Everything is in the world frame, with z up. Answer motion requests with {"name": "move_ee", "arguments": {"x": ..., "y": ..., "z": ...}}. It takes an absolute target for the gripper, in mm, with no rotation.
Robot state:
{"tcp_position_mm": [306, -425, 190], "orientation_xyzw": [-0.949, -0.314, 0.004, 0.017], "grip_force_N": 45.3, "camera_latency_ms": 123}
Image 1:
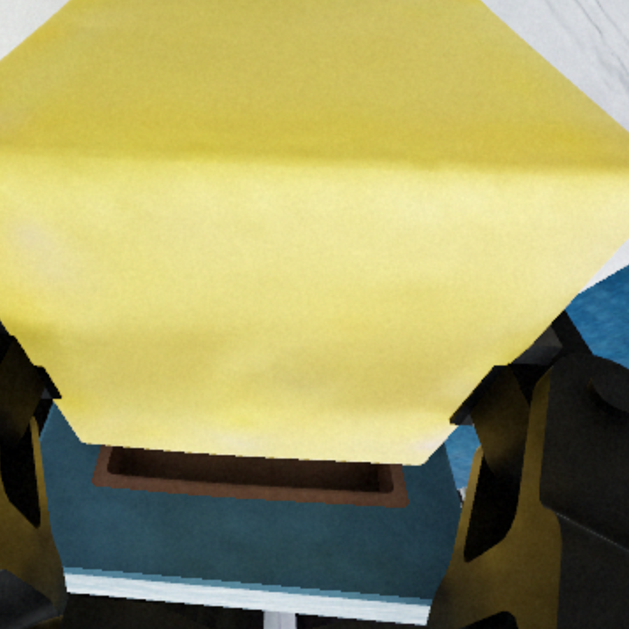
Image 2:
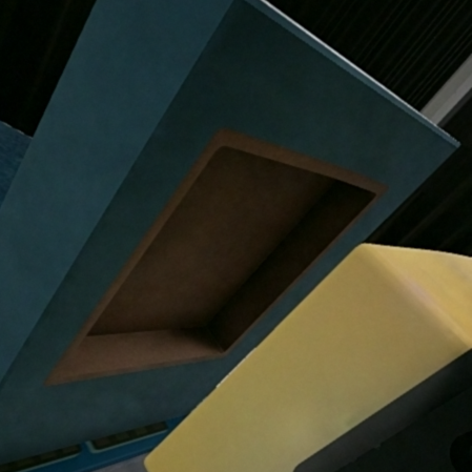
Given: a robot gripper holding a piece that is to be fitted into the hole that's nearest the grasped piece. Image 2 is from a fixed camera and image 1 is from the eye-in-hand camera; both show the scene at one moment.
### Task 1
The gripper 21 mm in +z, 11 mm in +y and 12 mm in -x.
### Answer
{"name": "move_ee", "arguments": {"x": 294, "y": -414, "z": 211}}
